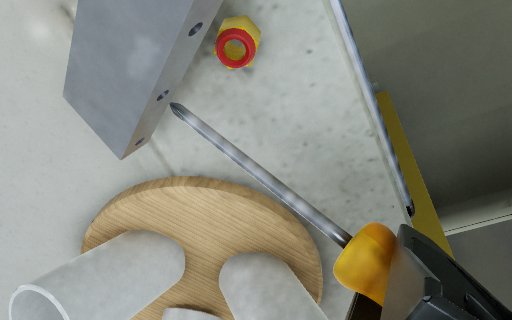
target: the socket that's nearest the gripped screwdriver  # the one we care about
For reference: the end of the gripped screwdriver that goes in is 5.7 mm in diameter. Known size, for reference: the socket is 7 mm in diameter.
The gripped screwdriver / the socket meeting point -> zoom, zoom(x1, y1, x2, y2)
zoom(140, 50, 240, 150)
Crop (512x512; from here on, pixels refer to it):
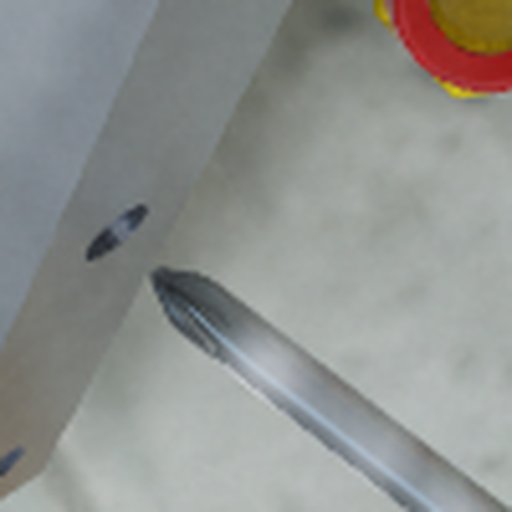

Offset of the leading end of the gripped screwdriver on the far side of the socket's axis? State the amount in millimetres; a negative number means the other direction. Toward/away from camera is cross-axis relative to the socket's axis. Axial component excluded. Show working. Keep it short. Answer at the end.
Leading end at (153, 272), socket at (116, 232)
Gap along the axis ≈ 2.7 mm
Pushed straight in, it lands at (133, 250)
Its miss has a component of 23.8 px away from the camera
Scale that way ≈ 3.07 px/mm
Offset = 23.8 / 3.07 = 7.8 mm
Answer: 7.8

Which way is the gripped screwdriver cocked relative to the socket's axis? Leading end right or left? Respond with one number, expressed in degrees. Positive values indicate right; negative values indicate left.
-8

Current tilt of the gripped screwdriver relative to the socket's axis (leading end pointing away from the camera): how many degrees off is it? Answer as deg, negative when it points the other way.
22

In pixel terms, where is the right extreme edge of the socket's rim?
(147, 206)

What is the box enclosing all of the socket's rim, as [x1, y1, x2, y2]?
[85, 204, 147, 260]

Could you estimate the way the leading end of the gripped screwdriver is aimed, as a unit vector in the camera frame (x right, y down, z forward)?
[-0.73, -0.56, 0.39]

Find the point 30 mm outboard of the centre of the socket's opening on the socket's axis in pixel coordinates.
(348, 488)
